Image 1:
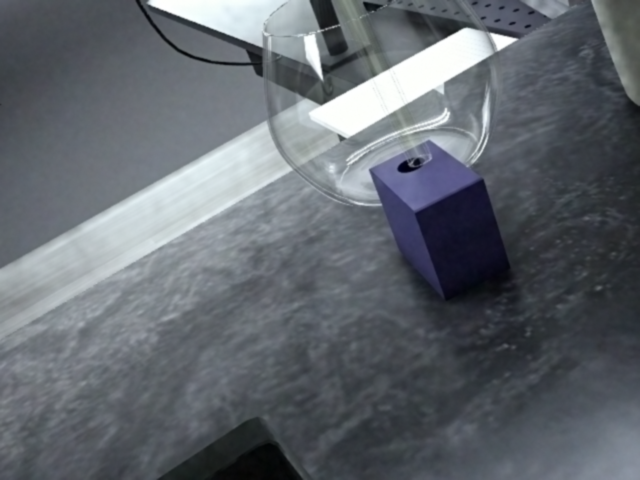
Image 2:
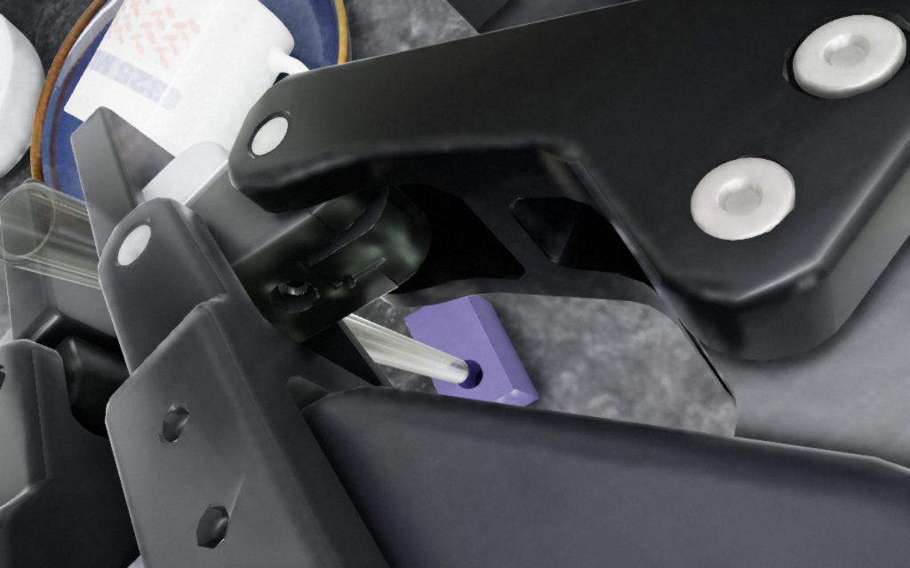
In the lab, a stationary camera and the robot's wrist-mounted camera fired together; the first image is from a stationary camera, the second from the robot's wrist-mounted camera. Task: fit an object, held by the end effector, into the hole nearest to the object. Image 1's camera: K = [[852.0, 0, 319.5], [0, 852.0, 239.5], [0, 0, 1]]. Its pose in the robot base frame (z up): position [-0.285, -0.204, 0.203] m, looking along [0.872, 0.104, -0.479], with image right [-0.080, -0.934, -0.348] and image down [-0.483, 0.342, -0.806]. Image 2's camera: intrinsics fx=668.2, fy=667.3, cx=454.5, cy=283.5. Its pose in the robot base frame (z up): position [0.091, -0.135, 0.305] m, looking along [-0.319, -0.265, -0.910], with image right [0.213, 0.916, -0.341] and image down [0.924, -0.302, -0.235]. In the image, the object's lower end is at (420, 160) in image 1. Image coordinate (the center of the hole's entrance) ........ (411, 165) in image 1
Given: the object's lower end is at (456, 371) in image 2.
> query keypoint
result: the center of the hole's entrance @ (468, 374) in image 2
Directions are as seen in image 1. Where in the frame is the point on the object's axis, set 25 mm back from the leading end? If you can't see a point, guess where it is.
(396, 108)
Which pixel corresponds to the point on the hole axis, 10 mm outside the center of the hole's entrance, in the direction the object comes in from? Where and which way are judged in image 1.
(403, 144)
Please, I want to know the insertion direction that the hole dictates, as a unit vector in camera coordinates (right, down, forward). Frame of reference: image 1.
[0.35, 0.81, 0.48]
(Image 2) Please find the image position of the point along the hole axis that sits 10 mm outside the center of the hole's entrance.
(460, 371)
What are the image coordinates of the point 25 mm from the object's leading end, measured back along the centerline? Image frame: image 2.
(440, 365)
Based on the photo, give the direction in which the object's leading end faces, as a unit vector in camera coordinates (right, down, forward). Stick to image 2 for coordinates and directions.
[0.24, 0.21, 0.95]
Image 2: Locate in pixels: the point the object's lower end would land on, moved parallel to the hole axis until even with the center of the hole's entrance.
(457, 371)
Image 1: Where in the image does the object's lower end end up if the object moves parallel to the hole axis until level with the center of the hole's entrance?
(421, 163)
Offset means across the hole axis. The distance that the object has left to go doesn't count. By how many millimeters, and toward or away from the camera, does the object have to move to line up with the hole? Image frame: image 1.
2 mm away from the camera.
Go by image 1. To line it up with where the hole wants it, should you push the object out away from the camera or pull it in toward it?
Push out
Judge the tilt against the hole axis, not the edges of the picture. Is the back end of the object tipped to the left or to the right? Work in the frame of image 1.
left
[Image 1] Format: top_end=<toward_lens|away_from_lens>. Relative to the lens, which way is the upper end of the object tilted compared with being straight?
top_end=away_from_lens
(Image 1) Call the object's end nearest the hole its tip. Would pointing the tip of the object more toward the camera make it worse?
Yes
